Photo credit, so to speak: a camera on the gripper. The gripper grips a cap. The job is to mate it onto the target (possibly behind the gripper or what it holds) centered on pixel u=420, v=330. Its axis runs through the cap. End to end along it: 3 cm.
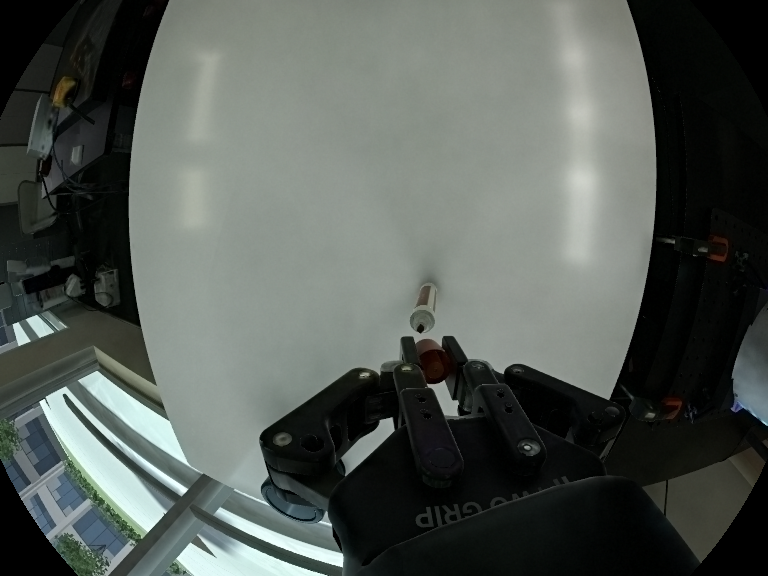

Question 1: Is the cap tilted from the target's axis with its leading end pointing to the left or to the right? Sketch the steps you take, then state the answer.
Leading end at [426, 353]
30 mm back along its center line: [435, 370]
If it were straight, that would be at [422, 378]
The difference has a component of 10.9 px to the right
At about 1.97 px/mm, that's 10.9 / 1.97 = 5.5 mm
Its back end leans asin(5.5 / 30) = 11° that way, so its leading end points to the left
=> left
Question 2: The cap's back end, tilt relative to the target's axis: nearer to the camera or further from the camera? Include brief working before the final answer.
Leading end at [426, 353]
30 mm back along its center line: [435, 370]
If it were straight, that would be at [422, 378]
The difference has a component of 9.4 px nearer to the camera
At about 1.69 px/mm, that's 9.4 / 1.69 = 5.6 mm
Its back end leans asin(5.6 / 30) = 11° that way, so its leading end points further from the camera
=> nearer
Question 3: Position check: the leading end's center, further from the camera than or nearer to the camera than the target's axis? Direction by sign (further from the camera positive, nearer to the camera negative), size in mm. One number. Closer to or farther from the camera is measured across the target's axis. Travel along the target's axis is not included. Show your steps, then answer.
Leading end at [426, 353], target at [420, 330]
Gap along the axis ≈ 17.7 mm
Pushed straight on, it lands at [427, 341]
Its miss has a component of 9.4 px further from the camera
Scale that way ≈ 1.4 px/mm
Offset = 9.4 / 1.4 = 6.7 mm
=> 6.7
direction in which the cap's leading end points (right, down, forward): [-0.01, -0.07, 1.00]
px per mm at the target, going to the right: 1.5
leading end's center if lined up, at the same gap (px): [417, 341]
